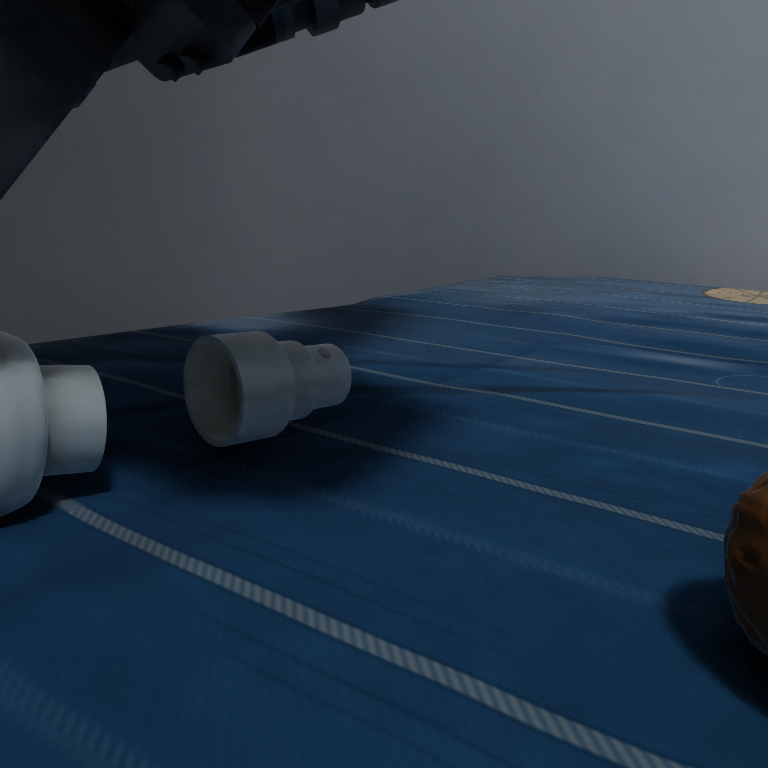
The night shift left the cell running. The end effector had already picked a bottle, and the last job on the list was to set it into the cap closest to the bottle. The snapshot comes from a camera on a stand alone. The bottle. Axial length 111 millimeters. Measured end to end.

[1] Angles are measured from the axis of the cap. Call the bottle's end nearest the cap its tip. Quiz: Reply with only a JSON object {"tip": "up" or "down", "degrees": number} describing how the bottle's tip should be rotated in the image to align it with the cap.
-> {"tip": "up", "degrees": 6}
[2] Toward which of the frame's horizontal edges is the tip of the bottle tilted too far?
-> Toward the bottom edge
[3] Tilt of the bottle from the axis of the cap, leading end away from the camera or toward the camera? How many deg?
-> Toward, 4 degrees
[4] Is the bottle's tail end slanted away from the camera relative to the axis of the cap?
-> Yes
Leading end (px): (88, 418)
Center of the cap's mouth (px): (212, 391)
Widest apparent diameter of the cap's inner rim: 100 px
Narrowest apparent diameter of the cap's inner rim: 52 px
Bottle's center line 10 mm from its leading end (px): (33, 420)
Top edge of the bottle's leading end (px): (86, 365)
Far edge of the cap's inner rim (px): (187, 395)
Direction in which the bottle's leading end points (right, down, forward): [0.78, -0.02, 0.63]
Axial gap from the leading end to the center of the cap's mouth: 27.5 mm
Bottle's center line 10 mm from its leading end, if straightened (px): (34, 426)
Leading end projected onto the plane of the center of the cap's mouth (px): (213, 399)
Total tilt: 8 degrees
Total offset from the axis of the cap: 1.8 mm
